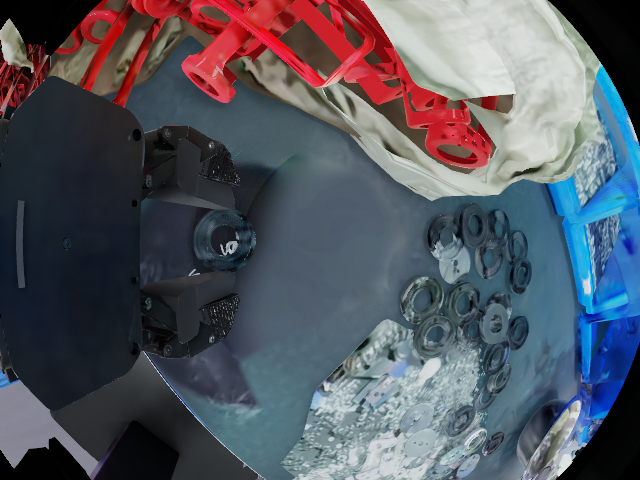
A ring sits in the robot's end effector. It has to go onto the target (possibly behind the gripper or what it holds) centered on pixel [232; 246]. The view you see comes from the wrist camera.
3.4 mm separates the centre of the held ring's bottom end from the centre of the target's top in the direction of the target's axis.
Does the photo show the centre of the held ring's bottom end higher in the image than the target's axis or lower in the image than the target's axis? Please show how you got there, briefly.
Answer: Leading end at [225, 240], target at [232, 246]
Gap along the axis ≈ 3.4 mm
Pushed straight on, it lands at [225, 240]
Its miss has a component of 6.3 px toward the top of the picture
Scale that way ≈ 1.32 px/mm
Offset = 6.3 / 1.32 = 4.8 mm
So: Higher
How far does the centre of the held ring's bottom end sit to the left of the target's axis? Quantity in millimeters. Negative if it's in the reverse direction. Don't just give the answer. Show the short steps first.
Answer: Leading end at [225, 240], target at [232, 246]
Gap along the axis ≈ 3.4 mm
Pushed straight on, it lands at [225, 240]
Its miss has a component of 6.6 px to the left
Scale that way ≈ 1.28 px/mm
Offset = 6.6 / 1.28 = 5.2 mm
So: 5.2
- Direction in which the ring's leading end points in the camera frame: [-0.13, 0.02, 0.99]
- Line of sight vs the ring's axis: 13°
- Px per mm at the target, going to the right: 1.3
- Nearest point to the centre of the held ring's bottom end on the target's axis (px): [231, 246]
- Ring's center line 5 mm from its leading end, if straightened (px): [224, 240]
